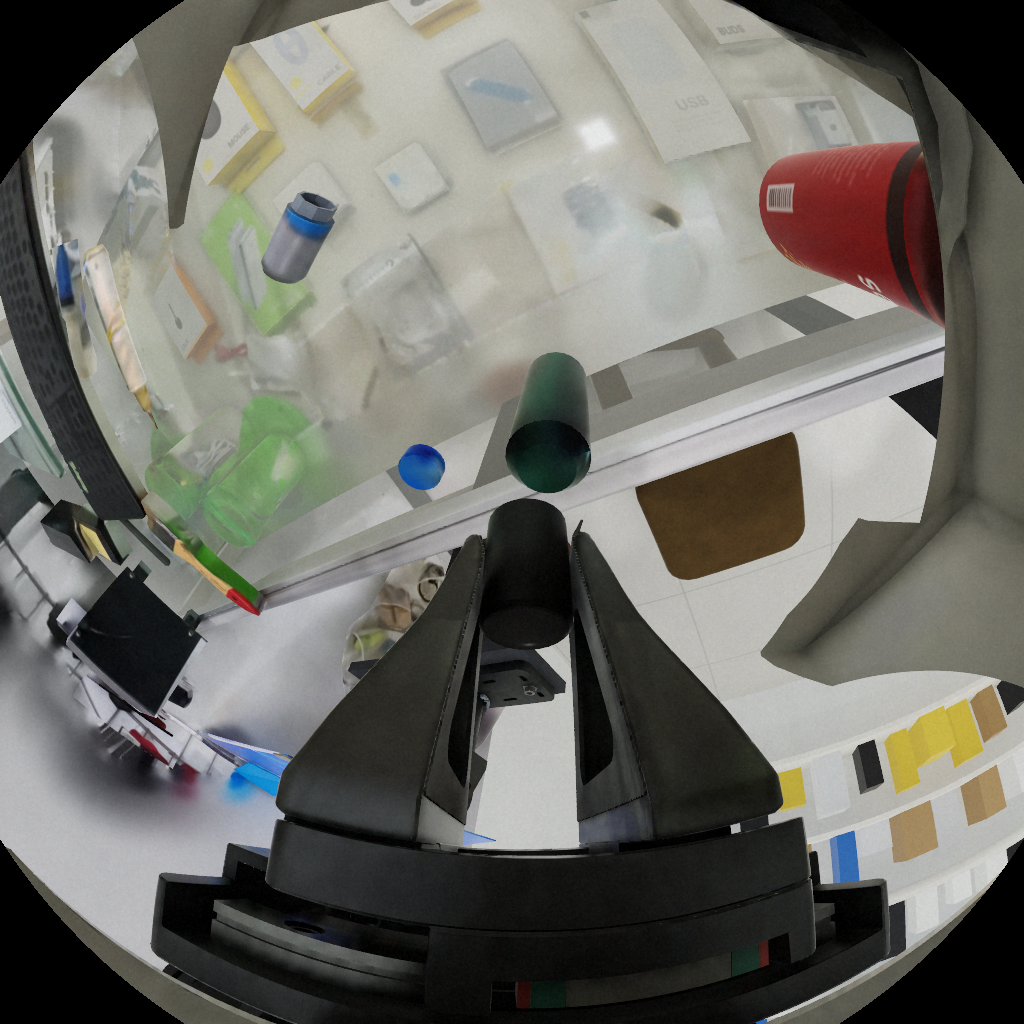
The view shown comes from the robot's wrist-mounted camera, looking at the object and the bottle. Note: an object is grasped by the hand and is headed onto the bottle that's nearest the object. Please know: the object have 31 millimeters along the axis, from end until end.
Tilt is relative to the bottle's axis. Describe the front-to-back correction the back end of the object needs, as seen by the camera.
Leaning toward the camera
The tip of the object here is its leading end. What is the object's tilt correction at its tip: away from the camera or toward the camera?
The tip needs 3° away from the camera.
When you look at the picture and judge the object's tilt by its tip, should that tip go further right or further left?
The tip should go further right.
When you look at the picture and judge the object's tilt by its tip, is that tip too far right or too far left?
The tip is too far left.
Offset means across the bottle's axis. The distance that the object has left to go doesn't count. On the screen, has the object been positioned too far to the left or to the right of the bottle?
It has been positioned too far to the left.
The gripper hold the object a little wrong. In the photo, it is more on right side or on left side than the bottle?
Left side
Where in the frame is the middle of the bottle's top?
[546, 469]
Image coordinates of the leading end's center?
[527, 527]
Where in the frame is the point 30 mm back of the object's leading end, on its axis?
[526, 624]
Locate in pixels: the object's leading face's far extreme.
[523, 553]
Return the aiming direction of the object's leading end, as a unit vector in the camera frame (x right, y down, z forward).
[0.03, -0.68, 0.73]
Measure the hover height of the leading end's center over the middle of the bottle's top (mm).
27.6 mm
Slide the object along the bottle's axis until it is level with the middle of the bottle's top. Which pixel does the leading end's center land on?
[536, 470]
